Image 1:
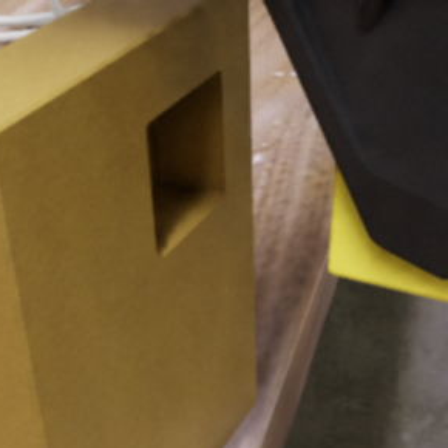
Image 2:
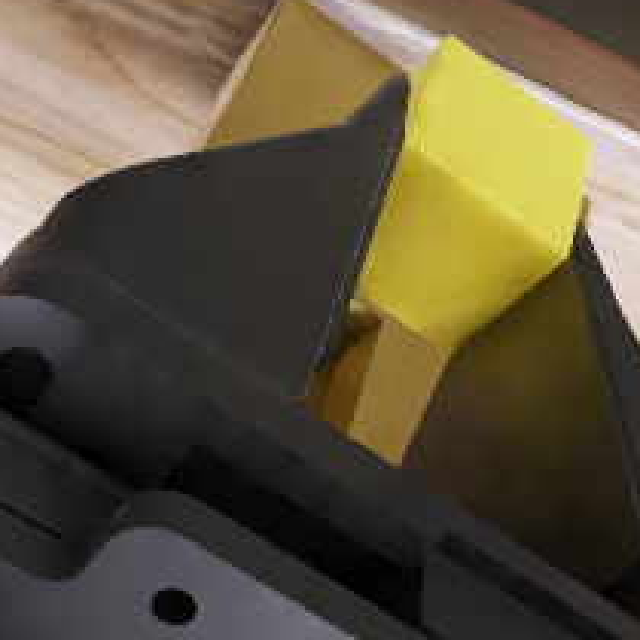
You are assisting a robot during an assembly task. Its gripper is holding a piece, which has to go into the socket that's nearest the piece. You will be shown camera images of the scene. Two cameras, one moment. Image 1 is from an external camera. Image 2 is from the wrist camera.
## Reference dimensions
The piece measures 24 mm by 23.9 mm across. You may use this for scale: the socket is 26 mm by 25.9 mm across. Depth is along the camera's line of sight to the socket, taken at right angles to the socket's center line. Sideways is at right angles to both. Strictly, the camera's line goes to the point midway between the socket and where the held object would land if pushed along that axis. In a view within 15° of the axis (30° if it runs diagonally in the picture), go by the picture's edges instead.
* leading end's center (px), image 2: (398, 248)
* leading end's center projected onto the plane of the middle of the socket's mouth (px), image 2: (289, 355)
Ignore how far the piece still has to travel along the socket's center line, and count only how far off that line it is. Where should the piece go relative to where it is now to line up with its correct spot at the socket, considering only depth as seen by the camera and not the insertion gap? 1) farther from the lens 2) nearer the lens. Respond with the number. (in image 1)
1
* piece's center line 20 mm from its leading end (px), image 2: (488, 158)
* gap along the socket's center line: 29.8 mm
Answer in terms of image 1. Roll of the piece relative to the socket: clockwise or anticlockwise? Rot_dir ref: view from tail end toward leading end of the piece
clockwise
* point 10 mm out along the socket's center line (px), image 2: (327, 301)
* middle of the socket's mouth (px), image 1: (189, 164)
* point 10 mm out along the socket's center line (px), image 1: (242, 173)
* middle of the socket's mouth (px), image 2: (294, 335)
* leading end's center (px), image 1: (359, 173)
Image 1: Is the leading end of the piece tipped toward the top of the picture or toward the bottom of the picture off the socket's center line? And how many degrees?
up, 1°
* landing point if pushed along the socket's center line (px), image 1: (187, 145)
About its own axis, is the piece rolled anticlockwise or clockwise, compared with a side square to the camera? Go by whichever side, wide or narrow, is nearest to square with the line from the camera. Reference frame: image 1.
anticlockwise
